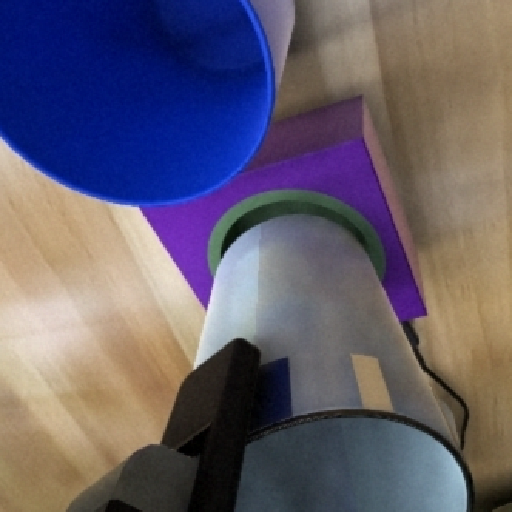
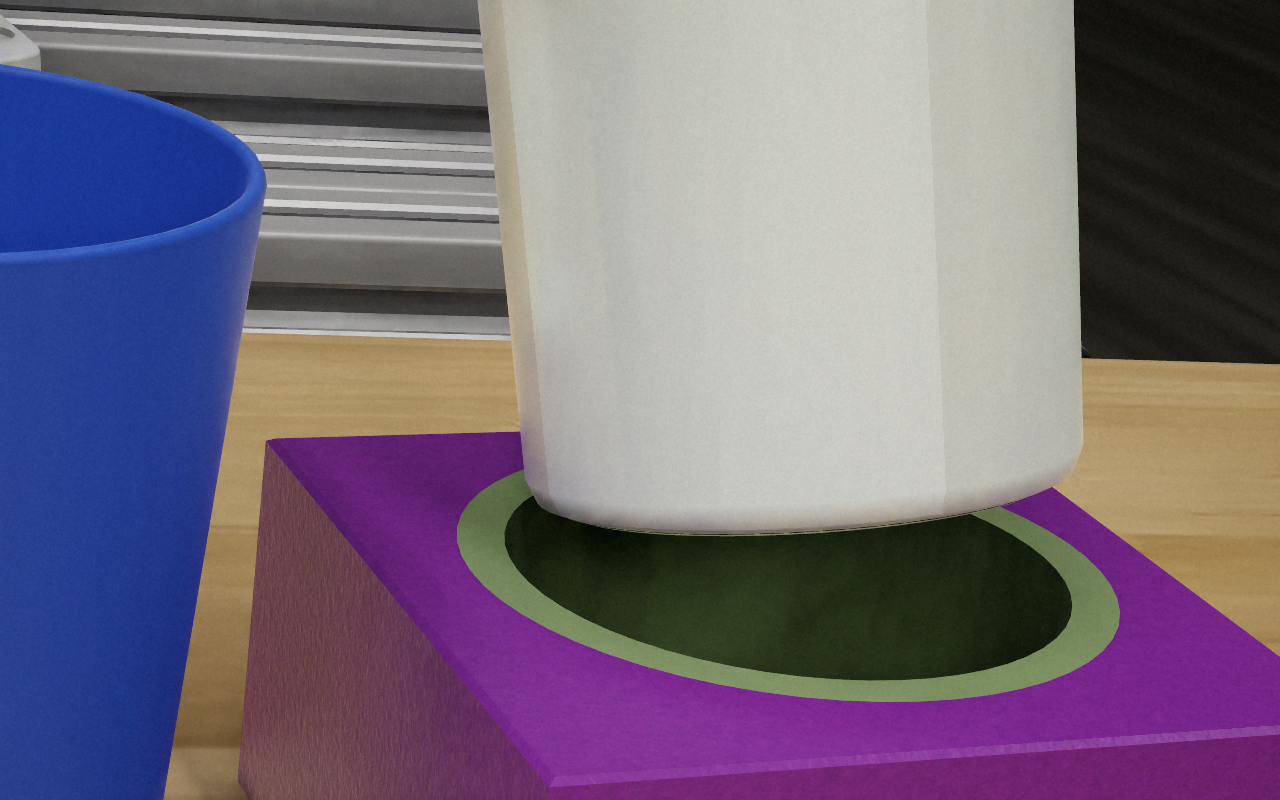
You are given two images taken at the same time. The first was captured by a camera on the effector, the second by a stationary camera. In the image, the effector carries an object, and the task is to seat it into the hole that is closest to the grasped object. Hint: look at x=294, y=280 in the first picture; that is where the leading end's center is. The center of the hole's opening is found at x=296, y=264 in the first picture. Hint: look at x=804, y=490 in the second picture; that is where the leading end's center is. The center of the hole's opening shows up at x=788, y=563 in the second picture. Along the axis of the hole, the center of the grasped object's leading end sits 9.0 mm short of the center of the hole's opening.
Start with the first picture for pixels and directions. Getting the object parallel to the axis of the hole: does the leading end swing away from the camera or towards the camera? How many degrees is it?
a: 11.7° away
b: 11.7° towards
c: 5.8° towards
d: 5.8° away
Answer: b
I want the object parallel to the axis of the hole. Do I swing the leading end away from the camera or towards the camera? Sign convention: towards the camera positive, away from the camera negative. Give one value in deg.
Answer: 11.7
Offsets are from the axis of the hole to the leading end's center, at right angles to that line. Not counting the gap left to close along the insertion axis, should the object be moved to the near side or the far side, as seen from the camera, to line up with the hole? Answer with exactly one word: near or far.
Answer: near
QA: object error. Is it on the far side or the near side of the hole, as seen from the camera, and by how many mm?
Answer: Far side, 0.7 mm
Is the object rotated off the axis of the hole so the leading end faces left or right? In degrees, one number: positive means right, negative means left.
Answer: -9.5
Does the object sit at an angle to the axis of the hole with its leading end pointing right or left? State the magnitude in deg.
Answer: 9.5° left
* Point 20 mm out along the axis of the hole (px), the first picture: x=290, y=298
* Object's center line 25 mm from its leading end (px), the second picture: x=791, y=278
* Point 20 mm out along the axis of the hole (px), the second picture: x=810, y=403
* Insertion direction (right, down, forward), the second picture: [-0.11, 0.94, 0.32]
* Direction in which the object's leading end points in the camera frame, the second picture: [0.07, 0.99, 0.13]
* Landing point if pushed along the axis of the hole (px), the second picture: x=794, y=562
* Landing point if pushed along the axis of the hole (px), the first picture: x=297, y=266
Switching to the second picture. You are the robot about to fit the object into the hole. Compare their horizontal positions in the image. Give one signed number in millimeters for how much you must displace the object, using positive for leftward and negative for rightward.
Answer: +0.8 mm
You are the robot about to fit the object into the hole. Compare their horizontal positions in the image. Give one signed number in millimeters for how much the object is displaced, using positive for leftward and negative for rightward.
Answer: -0.8 mm
